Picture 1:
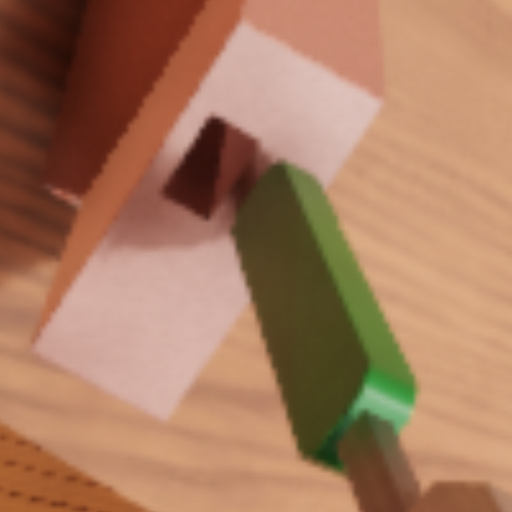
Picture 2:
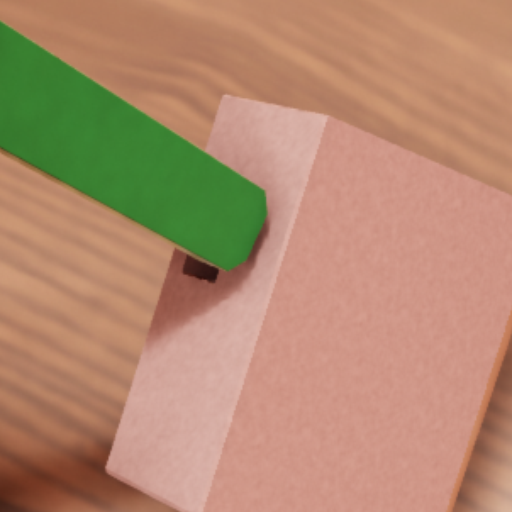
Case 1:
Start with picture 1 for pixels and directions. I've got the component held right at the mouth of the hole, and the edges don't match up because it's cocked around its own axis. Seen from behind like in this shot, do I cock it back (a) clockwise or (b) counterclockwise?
b
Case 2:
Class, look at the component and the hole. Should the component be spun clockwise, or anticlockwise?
anticlockwise
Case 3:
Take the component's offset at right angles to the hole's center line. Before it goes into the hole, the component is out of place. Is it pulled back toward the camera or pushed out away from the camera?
Pushed out
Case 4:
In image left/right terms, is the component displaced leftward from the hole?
No
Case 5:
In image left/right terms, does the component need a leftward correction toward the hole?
Yes
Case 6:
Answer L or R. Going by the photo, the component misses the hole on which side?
R
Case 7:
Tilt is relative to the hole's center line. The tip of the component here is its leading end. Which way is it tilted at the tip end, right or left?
left
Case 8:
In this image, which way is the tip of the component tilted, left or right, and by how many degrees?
Left, 10 degrees
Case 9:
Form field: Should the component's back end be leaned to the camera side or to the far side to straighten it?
The back end should be leaned 4° to the far side.
